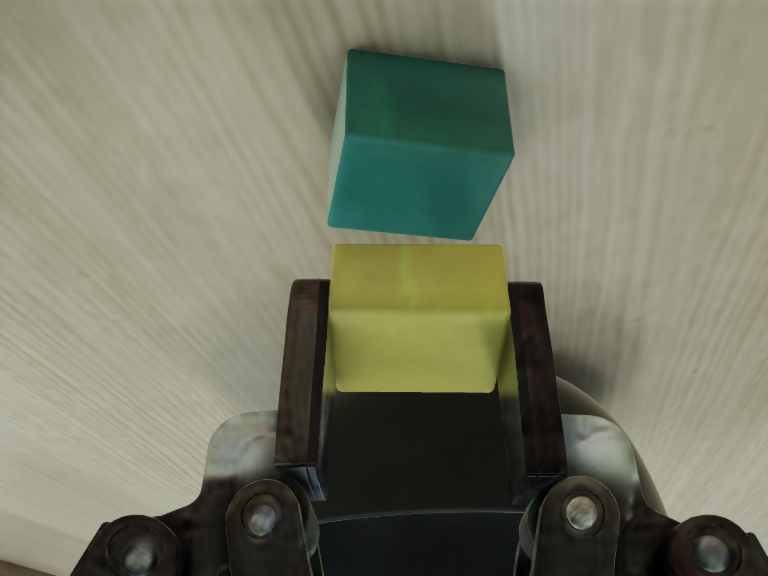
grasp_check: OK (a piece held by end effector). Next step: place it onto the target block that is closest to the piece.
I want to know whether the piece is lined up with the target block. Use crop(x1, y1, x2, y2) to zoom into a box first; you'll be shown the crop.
crop(290, 80, 620, 410)
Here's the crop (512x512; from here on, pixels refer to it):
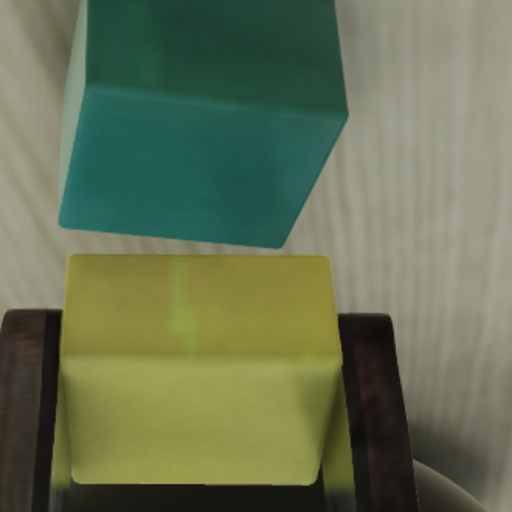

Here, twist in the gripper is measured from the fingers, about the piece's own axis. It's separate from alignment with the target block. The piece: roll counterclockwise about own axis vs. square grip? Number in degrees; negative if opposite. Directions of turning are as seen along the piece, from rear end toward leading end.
-1.0

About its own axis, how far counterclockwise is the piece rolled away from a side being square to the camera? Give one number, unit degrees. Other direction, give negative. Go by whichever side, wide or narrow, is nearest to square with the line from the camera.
-2.7

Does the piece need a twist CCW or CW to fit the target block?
It needs a 10.3° twist CW.

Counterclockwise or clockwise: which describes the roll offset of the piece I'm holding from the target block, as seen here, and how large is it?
Counterclockwise, 10.3°.

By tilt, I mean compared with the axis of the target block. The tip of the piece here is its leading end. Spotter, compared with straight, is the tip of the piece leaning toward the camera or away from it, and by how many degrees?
Away from the camera, 8.2°

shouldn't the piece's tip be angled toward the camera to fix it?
yes

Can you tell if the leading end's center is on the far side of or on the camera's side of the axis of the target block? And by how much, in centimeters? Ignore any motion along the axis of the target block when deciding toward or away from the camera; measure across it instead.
Far side, 0.40 cm

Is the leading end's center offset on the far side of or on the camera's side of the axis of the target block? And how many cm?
Far side, 0.40 cm

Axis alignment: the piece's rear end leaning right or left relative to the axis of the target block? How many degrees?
Left, 0.4°

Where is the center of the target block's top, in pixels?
[194, 178]

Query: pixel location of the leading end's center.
[195, 321]

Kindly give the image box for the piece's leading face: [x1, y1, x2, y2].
[66, 249, 331, 383]

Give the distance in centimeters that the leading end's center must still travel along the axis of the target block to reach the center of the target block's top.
2.03 cm

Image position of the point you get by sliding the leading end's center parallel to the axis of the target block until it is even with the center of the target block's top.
[191, 195]

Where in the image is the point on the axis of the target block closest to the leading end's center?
[198, 305]

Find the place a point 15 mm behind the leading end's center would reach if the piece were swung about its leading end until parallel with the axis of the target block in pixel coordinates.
[198, 424]

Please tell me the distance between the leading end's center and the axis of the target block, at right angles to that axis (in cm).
0.40 cm
